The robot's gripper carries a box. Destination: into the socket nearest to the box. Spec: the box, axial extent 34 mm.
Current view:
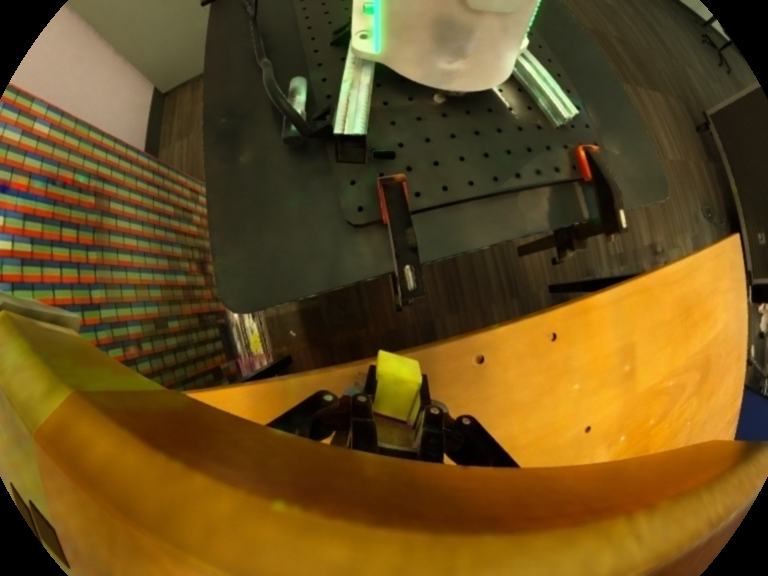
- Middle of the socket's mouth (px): [392, 407]
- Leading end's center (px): [388, 403]
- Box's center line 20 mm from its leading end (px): [394, 382]
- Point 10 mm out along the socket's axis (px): [395, 397]
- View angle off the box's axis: 49.1°
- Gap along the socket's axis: 5.3 mm
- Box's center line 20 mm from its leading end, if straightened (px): [394, 382]
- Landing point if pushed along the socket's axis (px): [387, 408]

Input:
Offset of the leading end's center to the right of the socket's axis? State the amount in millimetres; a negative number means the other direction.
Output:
-3.5

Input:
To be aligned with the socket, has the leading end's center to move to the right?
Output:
Yes

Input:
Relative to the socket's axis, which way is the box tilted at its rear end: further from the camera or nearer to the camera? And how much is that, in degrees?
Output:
0.3° nearer

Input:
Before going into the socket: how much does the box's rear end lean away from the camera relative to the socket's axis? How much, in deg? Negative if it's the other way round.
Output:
-0.3

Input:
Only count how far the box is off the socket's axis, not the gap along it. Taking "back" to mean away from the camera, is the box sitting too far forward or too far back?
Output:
too far forward

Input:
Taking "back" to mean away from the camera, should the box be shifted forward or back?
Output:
back
